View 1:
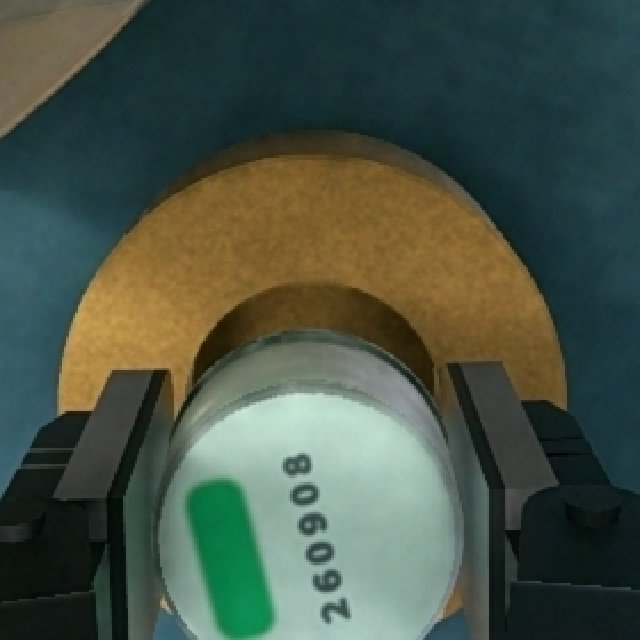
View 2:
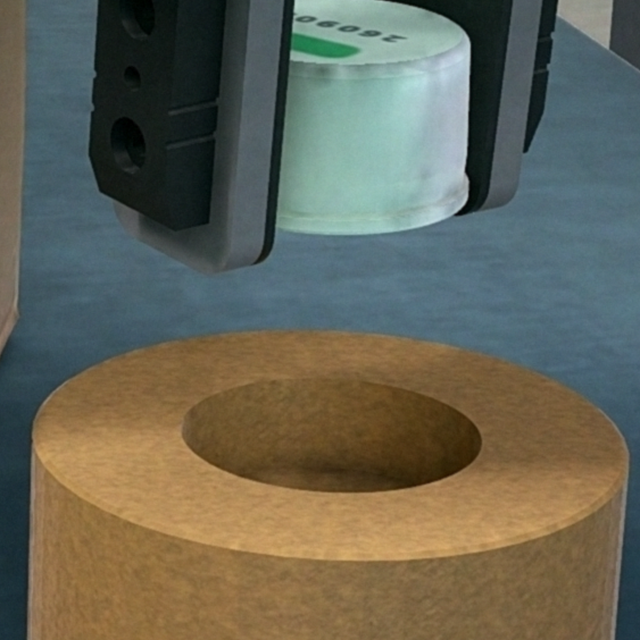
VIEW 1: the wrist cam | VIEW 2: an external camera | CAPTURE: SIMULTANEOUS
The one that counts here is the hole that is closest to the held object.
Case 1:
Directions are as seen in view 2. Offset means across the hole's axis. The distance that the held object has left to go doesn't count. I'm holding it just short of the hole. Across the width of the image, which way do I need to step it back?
To the right.
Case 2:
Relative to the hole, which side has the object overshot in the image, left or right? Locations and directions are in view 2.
Left
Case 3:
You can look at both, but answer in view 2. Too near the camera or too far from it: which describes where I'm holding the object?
Too far from it.
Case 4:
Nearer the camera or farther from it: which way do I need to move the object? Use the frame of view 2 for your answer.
Nearer the camera.
